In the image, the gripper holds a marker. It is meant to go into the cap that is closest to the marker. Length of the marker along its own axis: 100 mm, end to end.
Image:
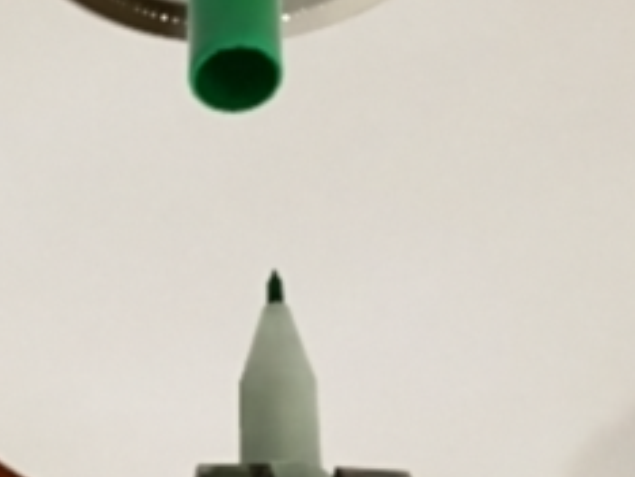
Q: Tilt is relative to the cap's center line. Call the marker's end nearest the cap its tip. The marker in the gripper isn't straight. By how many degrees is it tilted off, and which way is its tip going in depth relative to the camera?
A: 14°, tip toward the camera

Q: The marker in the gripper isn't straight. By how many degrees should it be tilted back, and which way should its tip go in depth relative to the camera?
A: 14°, tip away from the camera

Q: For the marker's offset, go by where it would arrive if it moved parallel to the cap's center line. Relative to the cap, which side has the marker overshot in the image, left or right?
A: Right

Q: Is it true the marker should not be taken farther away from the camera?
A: Yes
